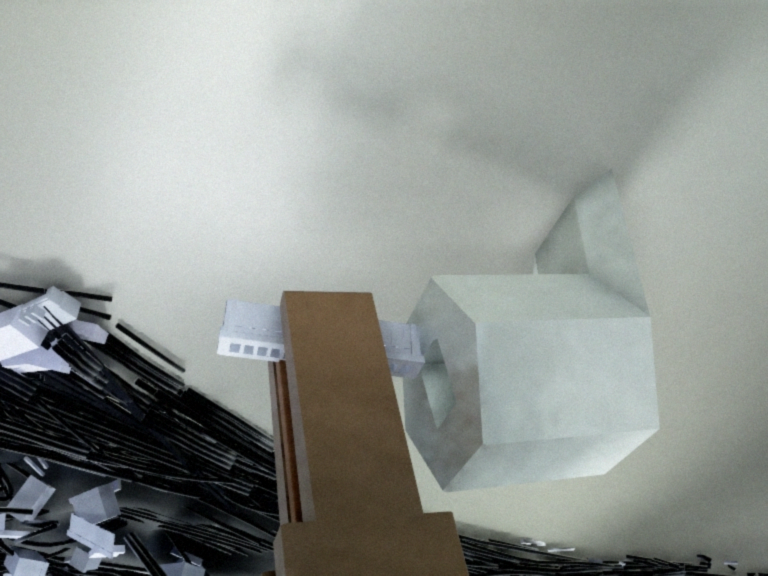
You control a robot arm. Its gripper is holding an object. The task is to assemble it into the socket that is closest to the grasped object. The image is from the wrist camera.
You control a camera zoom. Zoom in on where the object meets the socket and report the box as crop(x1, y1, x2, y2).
crop(230, 230, 510, 510)
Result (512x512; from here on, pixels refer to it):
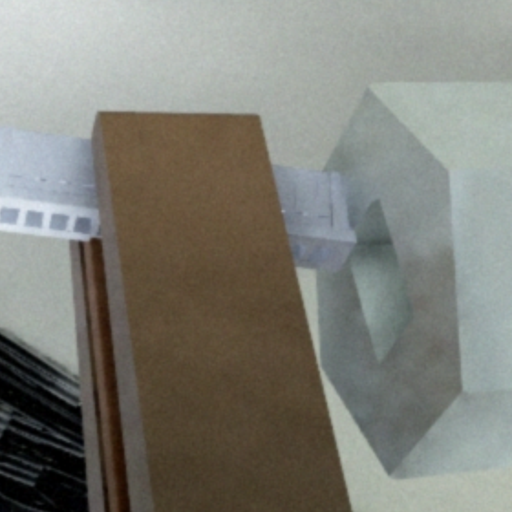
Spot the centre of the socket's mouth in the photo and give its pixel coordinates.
(378, 279)
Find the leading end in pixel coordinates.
(346, 221)
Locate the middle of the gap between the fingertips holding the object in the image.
(160, 180)
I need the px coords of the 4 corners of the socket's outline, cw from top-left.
(377, 191), (415, 315), (378, 365), (344, 246)
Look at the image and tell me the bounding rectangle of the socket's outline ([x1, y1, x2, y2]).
[344, 191, 415, 365]
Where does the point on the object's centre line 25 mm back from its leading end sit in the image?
(57, 183)
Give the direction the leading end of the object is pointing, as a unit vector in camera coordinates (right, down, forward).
[0.97, 0.14, 0.21]
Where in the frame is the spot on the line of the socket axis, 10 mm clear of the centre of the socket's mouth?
(264, 285)
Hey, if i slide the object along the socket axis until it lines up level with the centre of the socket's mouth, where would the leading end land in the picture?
(351, 221)
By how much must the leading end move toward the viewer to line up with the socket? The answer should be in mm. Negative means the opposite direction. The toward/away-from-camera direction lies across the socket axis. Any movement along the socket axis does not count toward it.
4.9
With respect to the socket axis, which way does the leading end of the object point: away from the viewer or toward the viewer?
toward
